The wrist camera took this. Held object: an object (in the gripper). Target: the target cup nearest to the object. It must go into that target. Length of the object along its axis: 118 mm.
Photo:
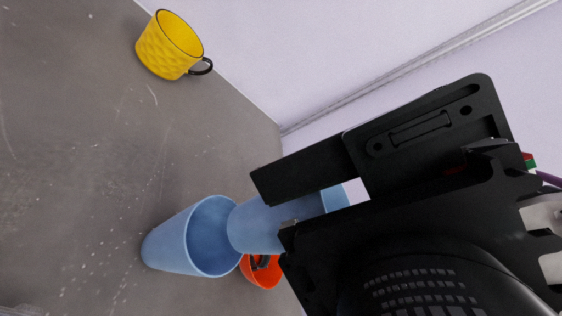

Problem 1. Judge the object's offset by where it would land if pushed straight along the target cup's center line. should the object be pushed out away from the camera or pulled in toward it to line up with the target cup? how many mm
pulled in toward the camera, 22.1 mm
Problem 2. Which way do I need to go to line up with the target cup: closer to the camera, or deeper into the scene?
Closer to the camera.
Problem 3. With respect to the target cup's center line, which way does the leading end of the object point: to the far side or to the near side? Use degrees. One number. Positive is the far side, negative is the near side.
1.1
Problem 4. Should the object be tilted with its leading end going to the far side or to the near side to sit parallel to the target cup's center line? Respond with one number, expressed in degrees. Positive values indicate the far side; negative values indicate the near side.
-1.1
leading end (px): (244, 227)
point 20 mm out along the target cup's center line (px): (233, 229)
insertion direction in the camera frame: [-0.82, 0.35, 0.45]
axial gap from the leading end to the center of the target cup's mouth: 1.53 cm
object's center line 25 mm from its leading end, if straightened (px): (261, 224)
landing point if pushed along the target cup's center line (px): (235, 229)
